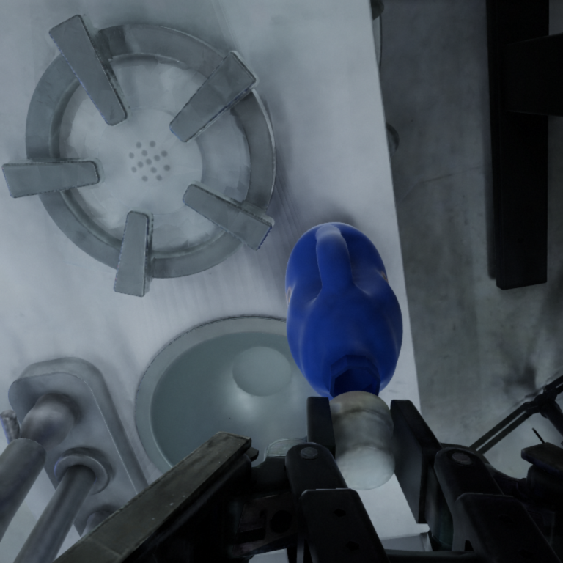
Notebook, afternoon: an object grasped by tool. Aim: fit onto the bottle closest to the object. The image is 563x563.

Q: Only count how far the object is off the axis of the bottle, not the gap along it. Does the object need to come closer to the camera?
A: Yes.

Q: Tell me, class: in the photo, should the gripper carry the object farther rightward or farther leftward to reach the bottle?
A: It should carry it farther rightward.

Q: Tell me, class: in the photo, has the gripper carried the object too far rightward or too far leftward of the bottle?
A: It has carried it too far leftward.

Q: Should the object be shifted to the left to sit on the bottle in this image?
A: No
